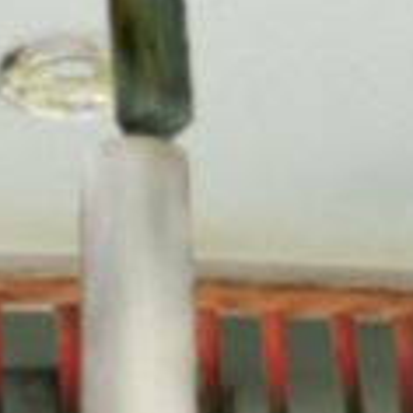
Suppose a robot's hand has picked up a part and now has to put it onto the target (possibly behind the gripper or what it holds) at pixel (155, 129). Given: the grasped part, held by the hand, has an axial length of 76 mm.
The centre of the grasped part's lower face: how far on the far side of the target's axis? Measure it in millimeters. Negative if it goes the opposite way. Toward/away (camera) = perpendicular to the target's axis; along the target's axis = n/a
1.6

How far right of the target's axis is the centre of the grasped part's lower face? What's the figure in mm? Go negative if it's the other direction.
-2.5

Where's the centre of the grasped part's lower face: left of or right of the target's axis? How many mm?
left, 2.5 mm

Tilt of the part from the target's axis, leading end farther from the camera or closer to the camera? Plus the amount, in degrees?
farther, 8.0°

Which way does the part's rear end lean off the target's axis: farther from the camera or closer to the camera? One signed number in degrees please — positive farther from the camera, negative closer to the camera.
-8.0

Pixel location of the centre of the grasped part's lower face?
(134, 162)

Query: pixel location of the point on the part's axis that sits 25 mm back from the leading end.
(137, 371)

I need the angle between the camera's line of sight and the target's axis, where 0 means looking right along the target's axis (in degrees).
68.4°

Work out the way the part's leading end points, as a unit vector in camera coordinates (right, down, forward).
[0.00, -0.97, 0.26]

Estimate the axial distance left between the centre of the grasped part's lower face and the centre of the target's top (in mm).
3.4 mm

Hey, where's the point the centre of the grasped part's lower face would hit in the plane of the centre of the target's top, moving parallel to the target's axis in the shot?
(133, 134)

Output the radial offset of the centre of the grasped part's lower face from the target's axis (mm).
3.0 mm
